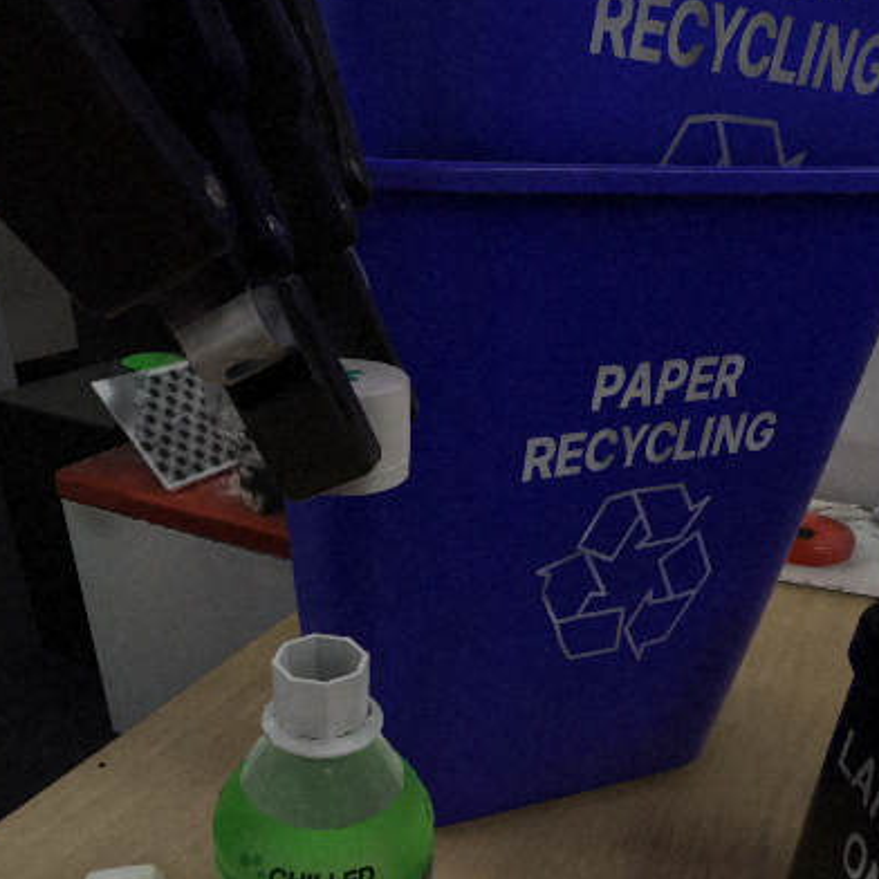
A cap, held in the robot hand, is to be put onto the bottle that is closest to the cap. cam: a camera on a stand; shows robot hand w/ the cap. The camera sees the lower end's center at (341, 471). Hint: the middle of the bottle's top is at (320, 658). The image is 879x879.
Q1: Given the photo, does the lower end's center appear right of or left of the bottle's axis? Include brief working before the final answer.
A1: Lower end at (341, 471), bottle at (320, 658)
Gap along the axis ≈ 49.2 mm
Pushed straight on, it lands at (342, 659)
Its miss has a component of 22.2 px right
Scale that way ≈ 3.94 px/mm
Offset = 22.2 / 3.94 = 5.6 mm
Final answer: Right

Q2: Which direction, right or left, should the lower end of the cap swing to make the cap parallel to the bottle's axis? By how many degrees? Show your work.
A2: Lower end at (341, 471)
10 mm back along its center line: (340, 426)
If it were straight, that would be at (340, 426)
The difference has a component of 0.3 px left
At about 4.67 px/mm, that's 0.3 / 4.67 = 0.1 mm
Its upper end leans asin(0.1 / 10) = 1° that way, so its lower end points right
Final answer: Left, 1°

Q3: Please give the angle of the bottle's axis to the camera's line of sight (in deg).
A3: 58°

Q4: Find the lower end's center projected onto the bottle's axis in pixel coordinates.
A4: (315, 470)
